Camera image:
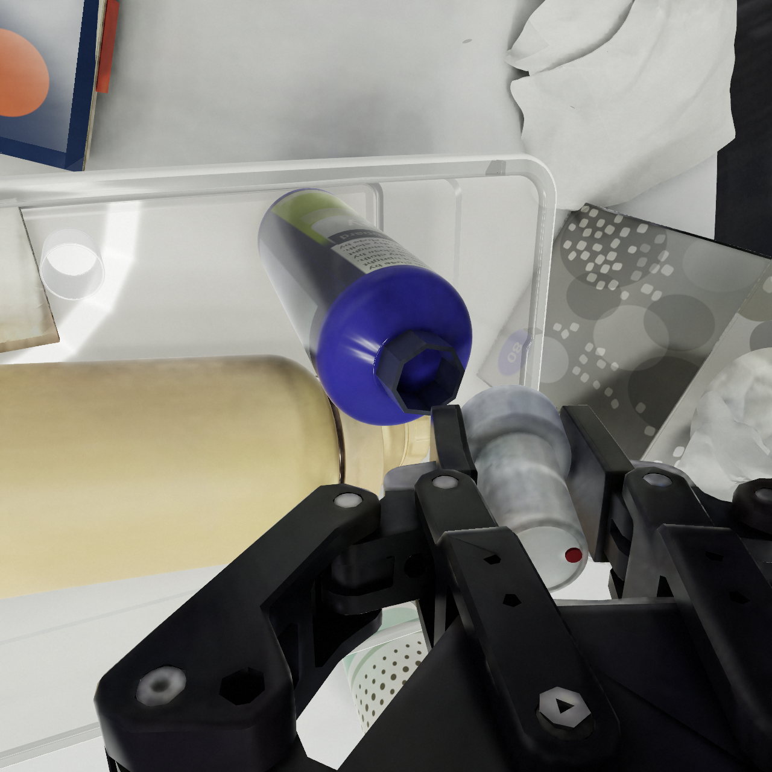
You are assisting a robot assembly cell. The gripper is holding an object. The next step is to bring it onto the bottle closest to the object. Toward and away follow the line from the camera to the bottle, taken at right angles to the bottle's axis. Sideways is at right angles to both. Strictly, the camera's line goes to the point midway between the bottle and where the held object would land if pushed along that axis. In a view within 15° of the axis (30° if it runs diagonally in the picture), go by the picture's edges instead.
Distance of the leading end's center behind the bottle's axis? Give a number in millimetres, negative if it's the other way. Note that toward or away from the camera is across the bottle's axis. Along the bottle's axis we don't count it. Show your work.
Leading end at (505, 432), bottle at (429, 380)
Gap along the axis ≈ 26.4 mm
Pushed straight on, it lands at (457, 390)
Its miss has a component of 27.2 px away from the viewer
Scale that way ≈ 2.81 px/mm
Offset = 27.2 / 2.81 = 9.7 mm
=> +9.7
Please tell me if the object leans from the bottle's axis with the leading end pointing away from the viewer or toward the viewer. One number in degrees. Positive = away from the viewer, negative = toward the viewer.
+15
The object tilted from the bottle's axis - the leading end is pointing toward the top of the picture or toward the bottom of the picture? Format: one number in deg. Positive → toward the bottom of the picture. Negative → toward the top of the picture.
-16
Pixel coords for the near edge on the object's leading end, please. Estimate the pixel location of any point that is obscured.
(471, 396)
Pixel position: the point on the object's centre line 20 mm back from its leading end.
(521, 477)
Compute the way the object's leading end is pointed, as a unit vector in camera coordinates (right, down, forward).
[-0.02, -0.45, 0.89]
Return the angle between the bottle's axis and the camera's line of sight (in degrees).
36
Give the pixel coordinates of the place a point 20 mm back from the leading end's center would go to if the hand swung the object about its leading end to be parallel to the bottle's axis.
(551, 472)
